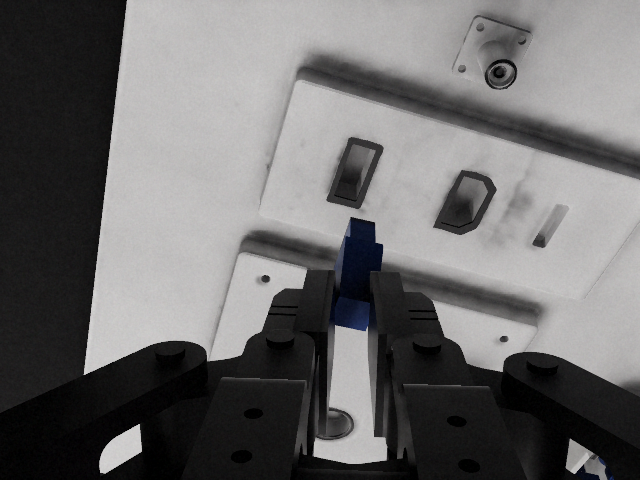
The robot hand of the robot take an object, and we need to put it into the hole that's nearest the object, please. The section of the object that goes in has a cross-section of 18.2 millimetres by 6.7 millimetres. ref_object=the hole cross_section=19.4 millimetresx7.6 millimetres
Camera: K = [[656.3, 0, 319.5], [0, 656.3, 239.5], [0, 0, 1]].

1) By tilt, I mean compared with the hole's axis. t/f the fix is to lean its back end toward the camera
true
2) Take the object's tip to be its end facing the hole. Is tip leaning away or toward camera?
toward
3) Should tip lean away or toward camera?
away
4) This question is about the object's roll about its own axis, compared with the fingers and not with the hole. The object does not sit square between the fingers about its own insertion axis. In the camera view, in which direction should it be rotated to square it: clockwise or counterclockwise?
Counterclockwise
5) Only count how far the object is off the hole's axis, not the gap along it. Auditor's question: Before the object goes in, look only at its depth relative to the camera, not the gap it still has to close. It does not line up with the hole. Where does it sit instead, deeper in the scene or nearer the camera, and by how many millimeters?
Deeper in the scene, 3 mm
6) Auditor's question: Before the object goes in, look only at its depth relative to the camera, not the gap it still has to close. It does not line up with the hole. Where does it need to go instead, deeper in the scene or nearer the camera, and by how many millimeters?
Nearer the camera, 3 mm
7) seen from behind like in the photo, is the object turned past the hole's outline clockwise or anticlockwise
anticlockwise
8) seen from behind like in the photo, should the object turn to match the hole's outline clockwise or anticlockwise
clockwise
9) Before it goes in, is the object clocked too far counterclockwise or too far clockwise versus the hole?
counterclockwise
